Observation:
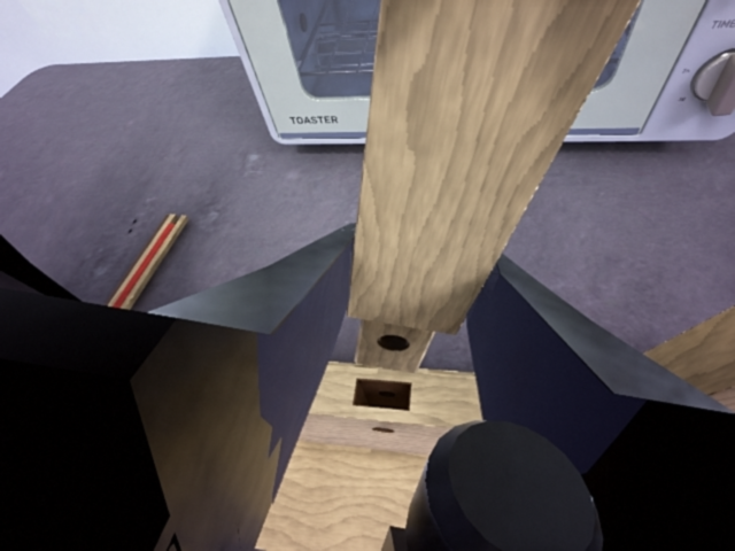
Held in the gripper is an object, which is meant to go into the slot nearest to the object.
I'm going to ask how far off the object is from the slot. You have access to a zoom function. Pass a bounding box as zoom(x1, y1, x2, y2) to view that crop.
zoom(250, 200, 550, 500)
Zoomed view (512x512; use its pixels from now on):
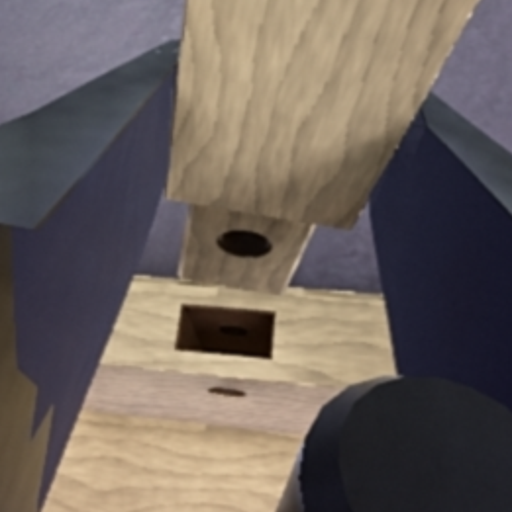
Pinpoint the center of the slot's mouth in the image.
[225, 330]
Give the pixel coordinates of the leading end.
[232, 267]
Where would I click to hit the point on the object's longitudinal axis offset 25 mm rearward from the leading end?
[251, 204]
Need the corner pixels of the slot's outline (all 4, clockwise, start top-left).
[182, 304], [273, 312], [270, 358], [175, 348]
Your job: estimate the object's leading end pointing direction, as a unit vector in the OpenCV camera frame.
[-0.10, 0.61, 0.79]
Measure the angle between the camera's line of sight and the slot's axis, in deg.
18
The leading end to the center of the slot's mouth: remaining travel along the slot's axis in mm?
35 mm
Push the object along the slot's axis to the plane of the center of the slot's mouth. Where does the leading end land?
[245, 321]
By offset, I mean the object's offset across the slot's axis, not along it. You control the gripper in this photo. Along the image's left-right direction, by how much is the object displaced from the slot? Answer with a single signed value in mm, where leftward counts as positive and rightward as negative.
-5 mm
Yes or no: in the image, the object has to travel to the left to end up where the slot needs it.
Yes
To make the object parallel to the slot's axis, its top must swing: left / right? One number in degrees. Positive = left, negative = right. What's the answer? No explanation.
14
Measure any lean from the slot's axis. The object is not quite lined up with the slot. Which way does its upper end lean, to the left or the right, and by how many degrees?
To the right, 14°
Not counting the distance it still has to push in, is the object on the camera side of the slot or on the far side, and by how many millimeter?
On the far side, 1 mm.
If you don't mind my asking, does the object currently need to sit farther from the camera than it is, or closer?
closer
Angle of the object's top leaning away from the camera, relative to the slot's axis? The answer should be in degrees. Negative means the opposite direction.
1
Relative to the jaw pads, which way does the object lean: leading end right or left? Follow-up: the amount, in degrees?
0°
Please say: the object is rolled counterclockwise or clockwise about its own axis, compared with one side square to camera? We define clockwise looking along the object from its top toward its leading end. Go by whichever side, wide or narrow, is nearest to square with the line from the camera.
Counterclockwise
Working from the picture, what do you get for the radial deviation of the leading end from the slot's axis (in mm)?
5
